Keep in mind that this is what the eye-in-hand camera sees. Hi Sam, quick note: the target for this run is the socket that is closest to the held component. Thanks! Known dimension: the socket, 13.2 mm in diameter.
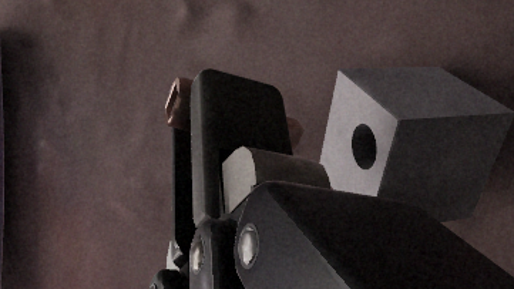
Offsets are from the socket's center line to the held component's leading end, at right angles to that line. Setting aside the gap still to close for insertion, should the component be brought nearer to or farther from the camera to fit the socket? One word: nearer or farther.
farther
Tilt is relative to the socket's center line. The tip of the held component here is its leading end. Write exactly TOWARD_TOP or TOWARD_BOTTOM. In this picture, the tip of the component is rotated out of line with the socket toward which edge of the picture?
TOWARD_BOTTOM
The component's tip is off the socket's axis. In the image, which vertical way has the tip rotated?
Down
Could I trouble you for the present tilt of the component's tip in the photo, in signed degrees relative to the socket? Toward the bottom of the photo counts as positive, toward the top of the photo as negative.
+17°
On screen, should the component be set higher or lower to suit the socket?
lower
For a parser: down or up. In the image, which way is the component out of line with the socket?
up
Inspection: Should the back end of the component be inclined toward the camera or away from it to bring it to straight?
The back end should be inclined 6° away from the camera.
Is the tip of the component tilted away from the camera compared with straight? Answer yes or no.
yes
